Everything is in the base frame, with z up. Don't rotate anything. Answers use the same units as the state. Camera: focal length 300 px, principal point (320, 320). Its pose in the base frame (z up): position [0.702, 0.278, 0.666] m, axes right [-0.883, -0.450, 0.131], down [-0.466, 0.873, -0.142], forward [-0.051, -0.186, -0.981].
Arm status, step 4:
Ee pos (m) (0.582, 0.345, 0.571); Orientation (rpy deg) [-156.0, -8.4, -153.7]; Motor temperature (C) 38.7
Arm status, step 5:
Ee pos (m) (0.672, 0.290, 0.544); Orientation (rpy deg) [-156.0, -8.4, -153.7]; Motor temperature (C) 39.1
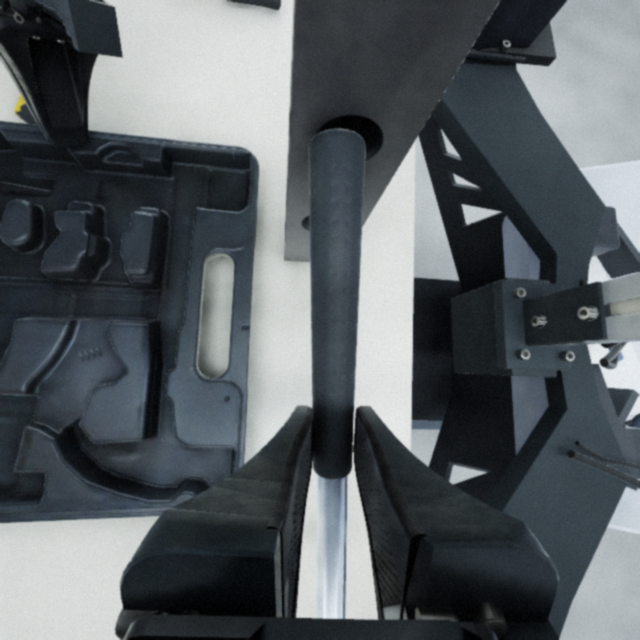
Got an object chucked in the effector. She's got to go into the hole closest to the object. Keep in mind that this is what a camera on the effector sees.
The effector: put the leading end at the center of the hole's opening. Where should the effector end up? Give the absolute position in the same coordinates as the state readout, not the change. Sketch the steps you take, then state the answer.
Now at (0.672, 0.290, 0.544)
Move by (-0.004, -0.004, -0.002)
x: 0.672 - 0.004 = 0.668
y: 0.290 - 0.004 = 0.286
z: 0.544 - 0.002 = 0.542
Answer: (0.668, 0.286, 0.542)
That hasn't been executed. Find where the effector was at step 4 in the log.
(0.582, 0.345, 0.571)
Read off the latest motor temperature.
39.1 C
